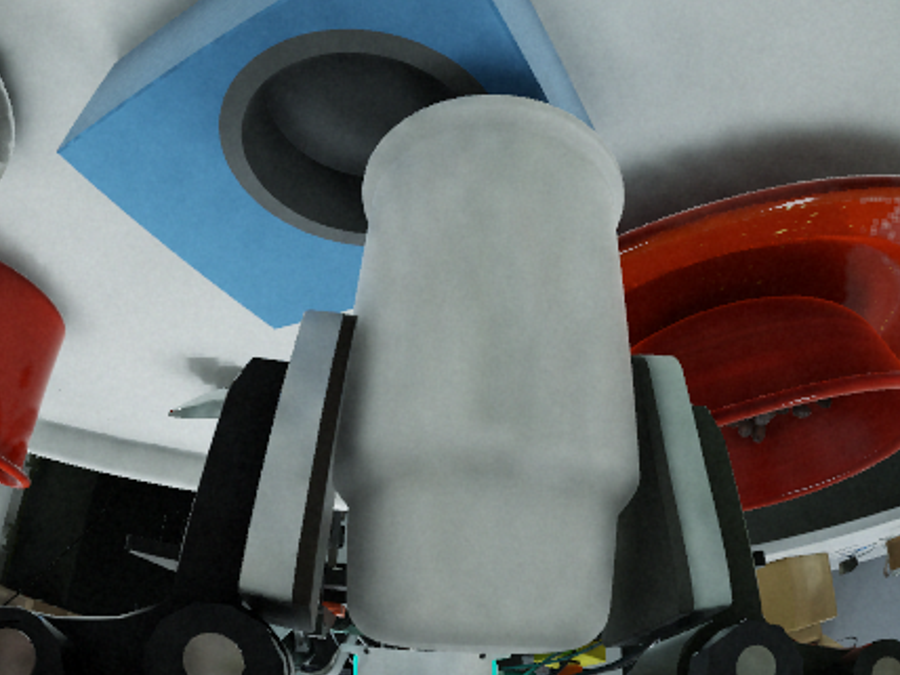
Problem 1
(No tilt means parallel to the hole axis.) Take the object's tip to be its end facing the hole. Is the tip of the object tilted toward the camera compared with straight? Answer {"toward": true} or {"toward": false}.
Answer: {"toward": false}

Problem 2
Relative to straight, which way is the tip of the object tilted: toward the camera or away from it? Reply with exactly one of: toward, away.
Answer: away

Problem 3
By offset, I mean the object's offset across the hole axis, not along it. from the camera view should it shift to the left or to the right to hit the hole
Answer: to the left

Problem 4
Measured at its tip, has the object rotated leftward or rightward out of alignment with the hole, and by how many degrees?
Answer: Rightward, 3°

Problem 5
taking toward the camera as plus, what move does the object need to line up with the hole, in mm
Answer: -2.6 mm

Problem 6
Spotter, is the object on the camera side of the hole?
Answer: Yes
